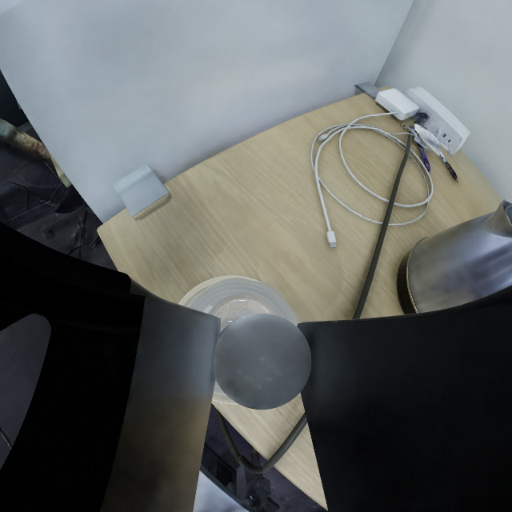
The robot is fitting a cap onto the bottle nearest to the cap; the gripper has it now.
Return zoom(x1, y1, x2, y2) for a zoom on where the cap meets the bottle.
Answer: zoom(150, 280, 360, 490)
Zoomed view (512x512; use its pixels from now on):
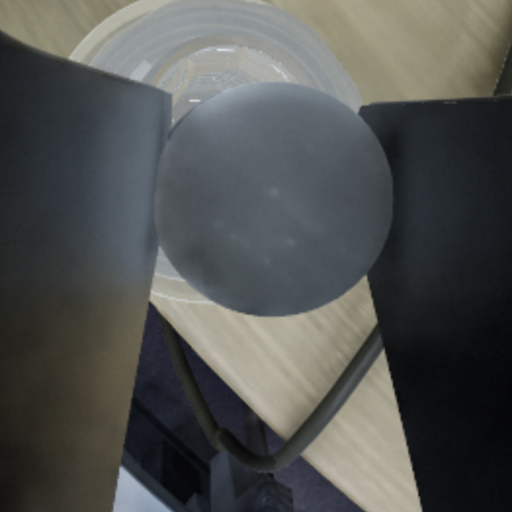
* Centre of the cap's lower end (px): x=265, y=196
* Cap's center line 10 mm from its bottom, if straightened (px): x=275, y=199
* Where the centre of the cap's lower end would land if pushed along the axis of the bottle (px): x=258, y=194
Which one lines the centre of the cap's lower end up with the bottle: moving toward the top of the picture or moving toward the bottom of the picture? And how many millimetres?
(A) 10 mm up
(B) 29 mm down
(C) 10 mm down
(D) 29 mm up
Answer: A
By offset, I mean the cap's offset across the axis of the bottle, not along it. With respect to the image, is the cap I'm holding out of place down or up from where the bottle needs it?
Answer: down
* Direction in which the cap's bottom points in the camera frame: [-0.09, 0.36, 0.93]
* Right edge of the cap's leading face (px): x=376, y=193
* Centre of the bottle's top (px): x=232, y=121
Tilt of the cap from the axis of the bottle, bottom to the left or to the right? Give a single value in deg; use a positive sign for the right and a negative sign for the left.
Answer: 0
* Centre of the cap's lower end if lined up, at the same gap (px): x=236, y=115
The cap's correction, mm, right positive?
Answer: -4 mm
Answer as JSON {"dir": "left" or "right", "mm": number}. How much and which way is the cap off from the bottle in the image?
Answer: {"dir": "right", "mm": 4}
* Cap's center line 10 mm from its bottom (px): x=274, y=199
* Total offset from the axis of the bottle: 11 mm
